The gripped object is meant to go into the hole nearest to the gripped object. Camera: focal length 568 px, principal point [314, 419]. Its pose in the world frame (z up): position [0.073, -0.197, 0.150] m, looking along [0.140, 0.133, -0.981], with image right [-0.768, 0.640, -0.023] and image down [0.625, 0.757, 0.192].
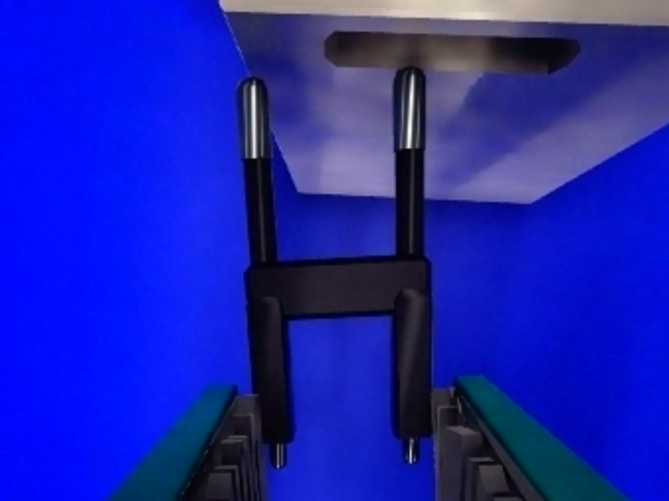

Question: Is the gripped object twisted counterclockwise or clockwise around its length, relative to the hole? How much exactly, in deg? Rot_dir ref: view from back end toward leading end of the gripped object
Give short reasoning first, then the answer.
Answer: Across its leading end, its midline runs from [235, 79] to [425, 66]
Matched to the hole, that would run from [235, 79] to [425, 65]
So it's rolled about 1° clockwise
So: clockwise, 1°
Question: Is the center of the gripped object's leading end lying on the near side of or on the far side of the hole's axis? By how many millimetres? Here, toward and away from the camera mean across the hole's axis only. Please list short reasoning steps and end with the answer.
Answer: Leading end at [329, 72], hole at [447, 53]
Gap along the axis ≈ 1.1 mm
Pushed straight in, it lands at [329, 62]
Its miss has a component of 11.1 px to the far side
Scale that way ≈ 3.81 px/mm
Offset = 11.1 / 3.81 = 2.9 mm
So: far side, 2.9 mm
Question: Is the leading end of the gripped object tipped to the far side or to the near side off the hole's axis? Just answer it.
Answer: near side
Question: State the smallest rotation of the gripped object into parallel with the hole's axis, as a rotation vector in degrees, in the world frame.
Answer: [4, -3, -6]
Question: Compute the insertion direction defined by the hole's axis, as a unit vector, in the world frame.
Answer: [-0.68, -0.73, 0.00]
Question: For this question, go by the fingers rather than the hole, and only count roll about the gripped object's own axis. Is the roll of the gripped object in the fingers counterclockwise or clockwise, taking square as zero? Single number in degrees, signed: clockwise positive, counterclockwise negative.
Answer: -1
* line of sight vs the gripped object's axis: 75°
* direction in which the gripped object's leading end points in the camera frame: [-0.05, -0.96, -0.27]
